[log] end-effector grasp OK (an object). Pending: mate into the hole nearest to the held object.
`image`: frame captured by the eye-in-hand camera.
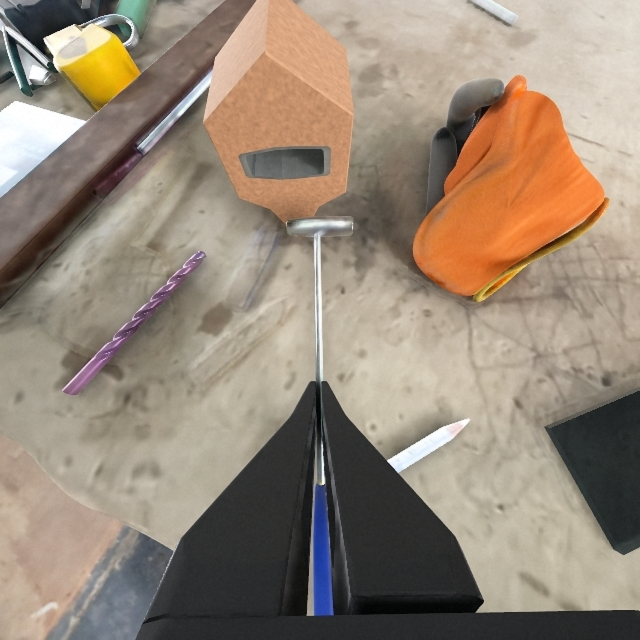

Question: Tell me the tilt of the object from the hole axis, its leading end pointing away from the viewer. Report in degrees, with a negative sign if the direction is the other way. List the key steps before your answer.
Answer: Leading end at [319, 217]
50 mm back along its center line: [321, 301]
If it were straight, that would be at [323, 296]
The difference has a component of 5.5 px away from the viewer
At about 0.73 px/mm, that's 5.5 / 0.73 = 7.5 mm
Its rear end leans asin(7.5 / 50) = 9° that way, so its leading end points toward the viewer
So: -9
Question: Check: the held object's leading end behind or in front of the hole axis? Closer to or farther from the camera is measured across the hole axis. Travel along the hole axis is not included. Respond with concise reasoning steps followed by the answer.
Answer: Leading end at [319, 217], hole at [286, 164]
Gap along the axis ≈ 24.0 mm
Pushed straight in, it lands at [318, 186]
Its miss has a component of 20.6 px away from the viewer
Scale that way ≈ 1.65 px/mm
Offset = 20.6 / 1.65 = 12.5 mm
So: Behind
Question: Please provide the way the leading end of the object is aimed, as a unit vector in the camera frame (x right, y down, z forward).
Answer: [-0.02, -0.99, 0.14]
